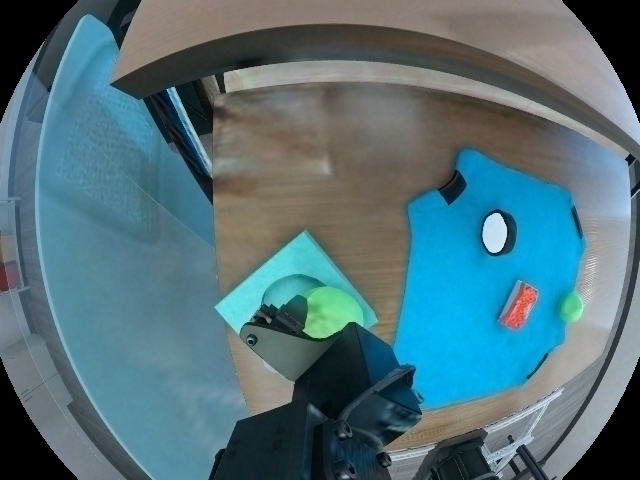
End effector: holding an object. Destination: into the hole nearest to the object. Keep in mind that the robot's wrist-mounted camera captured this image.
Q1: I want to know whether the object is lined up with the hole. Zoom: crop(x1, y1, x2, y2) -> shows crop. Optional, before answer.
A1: crop(220, 190, 420, 390)
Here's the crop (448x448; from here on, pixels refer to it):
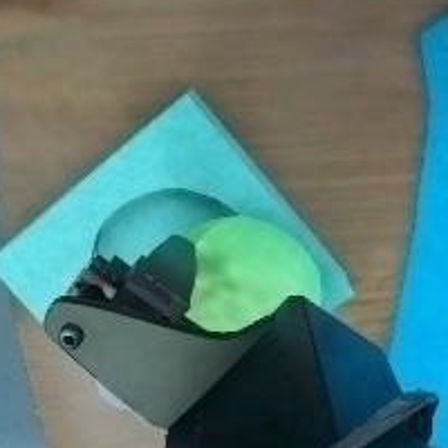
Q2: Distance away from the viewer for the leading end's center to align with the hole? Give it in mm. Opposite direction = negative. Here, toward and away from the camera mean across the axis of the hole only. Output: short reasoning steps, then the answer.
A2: Leading end at (233,297), hole at (175,276)
Gap along the axis ≈ 2.7 mm
Pushed straight in, it lands at (233,294)
Its miss has a component of 9.6 px away from the viewer
Scale that way ≈ 2.38 px/mm
Offset = 9.6 / 2.38 = 4.0 mm
=> -4.0
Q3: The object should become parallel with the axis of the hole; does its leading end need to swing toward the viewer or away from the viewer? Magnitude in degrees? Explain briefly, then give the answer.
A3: Leading end at (233,297)
20 mm back along its center line: (232,323)
If it were straight, that would be at (232,324)
The difference has a component of 1.2 px toward the viewer
At about 2.54 px/mm, that's 1.2 / 2.54 = 0.5 mm
Its back end leans asin(0.5 / 20) = 1° that way, so its leading end points away from the viewer
=> toward, 1 deg
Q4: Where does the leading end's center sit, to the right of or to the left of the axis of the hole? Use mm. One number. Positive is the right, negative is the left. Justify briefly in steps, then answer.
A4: Leading end at (233,297), hole at (175,276)
Gap along the axis ≈ 2.7 mm
Pushed straight in, it lands at (233,294)
Its miss has a component of 59.3 px to the right
Scale that way ≈ 2.7 px/mm
Offset = 59.3 / 2.7 = 22.0 mm
=> 22.0
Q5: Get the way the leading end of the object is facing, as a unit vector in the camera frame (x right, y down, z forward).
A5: [0.02, -0.10, 0.99]
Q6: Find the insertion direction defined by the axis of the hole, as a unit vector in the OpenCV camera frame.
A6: [0.03, -0.13, 0.99]
